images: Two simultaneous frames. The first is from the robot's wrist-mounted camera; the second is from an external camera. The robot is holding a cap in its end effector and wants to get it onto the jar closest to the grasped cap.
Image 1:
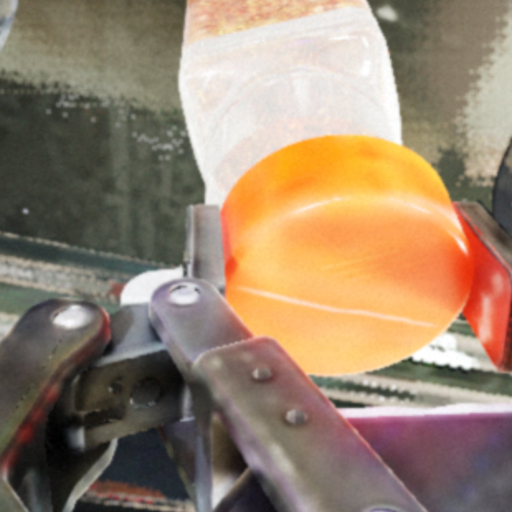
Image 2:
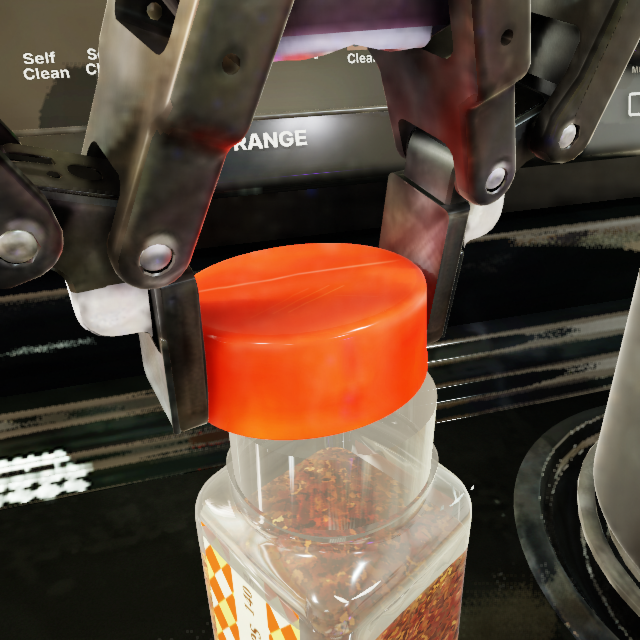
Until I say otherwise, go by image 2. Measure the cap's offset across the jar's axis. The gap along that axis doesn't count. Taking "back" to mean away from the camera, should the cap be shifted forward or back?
back
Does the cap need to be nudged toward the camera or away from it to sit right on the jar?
Away from it
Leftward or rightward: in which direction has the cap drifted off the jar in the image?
Leftward
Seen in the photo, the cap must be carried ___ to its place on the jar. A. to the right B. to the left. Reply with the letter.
A
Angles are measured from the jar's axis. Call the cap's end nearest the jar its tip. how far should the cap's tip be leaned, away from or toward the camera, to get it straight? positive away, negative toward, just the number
+2°
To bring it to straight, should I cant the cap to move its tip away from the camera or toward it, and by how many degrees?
Tip away from the camera, 2°
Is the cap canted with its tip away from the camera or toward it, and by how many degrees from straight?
Tip toward the camera, 2°
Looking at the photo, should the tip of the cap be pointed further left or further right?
It should be pointed further left.
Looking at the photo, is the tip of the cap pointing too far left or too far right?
It's pointing too far right.
